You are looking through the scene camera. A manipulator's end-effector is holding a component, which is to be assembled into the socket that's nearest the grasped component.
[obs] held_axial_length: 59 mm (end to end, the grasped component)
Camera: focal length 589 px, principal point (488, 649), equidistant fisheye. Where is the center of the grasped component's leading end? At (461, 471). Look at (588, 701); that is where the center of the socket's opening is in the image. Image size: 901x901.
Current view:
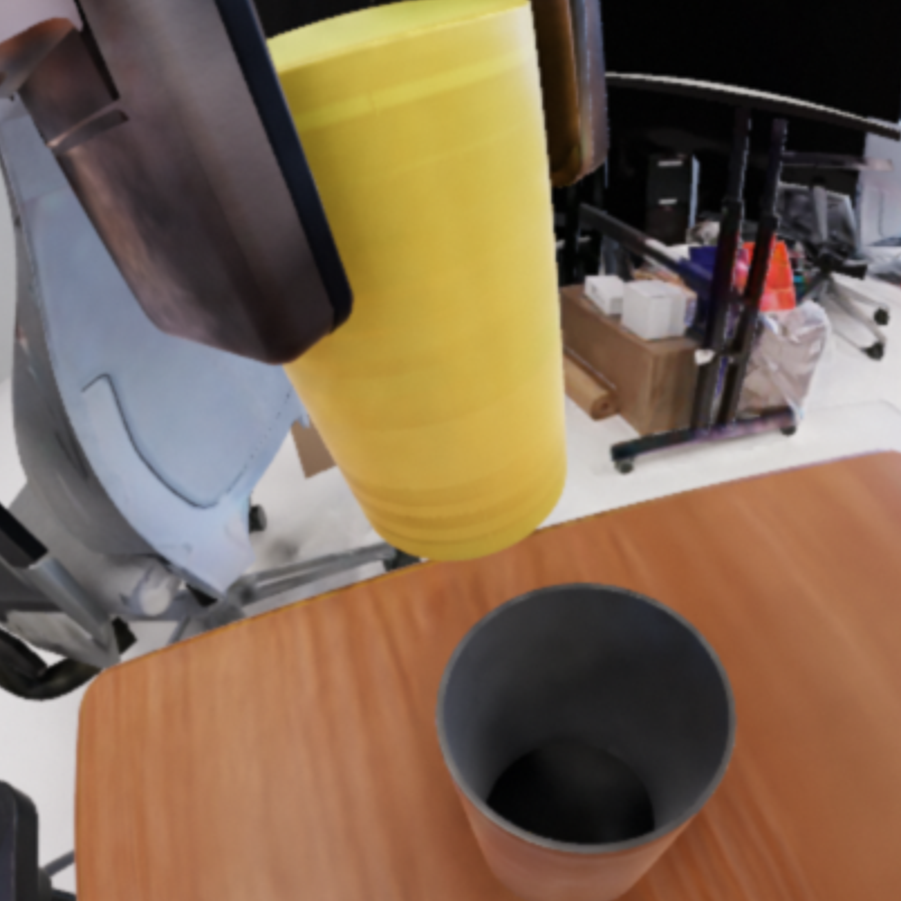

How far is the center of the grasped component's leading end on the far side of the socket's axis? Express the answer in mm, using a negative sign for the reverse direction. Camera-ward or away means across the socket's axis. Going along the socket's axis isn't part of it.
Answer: +25.6
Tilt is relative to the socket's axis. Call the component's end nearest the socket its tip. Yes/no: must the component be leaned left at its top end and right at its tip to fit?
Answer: no
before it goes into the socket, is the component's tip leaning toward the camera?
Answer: no
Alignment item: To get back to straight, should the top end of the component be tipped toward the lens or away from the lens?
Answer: The top end should be tipped 12° away from the lens.
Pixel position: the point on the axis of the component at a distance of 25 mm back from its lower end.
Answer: (422, 333)
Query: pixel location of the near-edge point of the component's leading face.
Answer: (461, 561)
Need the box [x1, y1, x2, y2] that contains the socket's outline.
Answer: [444, 588, 729, 842]
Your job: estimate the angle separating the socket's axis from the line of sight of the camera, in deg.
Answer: 28
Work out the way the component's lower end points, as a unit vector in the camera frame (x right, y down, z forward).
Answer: [0.13, 0.36, 0.92]
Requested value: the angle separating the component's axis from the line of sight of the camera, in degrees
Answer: 40
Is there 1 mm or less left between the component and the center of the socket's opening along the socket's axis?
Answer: no
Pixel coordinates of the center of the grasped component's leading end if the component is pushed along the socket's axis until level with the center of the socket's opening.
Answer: (475, 569)
